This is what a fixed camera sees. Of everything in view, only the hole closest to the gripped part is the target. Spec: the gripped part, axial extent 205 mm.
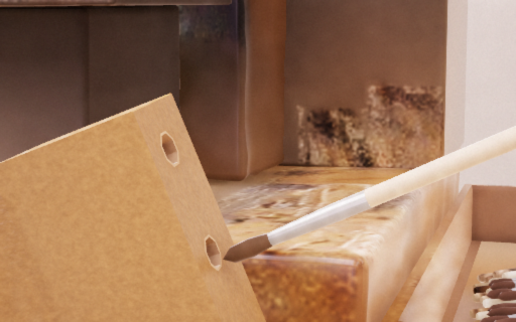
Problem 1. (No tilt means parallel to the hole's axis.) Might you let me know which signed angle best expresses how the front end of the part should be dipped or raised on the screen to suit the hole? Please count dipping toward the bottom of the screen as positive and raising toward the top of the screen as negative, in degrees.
-4°

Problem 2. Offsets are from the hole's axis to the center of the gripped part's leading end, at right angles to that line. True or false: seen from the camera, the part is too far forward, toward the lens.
False

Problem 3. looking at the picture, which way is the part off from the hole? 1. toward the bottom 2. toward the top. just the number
1

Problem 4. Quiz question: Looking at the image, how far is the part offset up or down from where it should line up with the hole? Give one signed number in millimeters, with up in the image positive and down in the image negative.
-3.1 mm
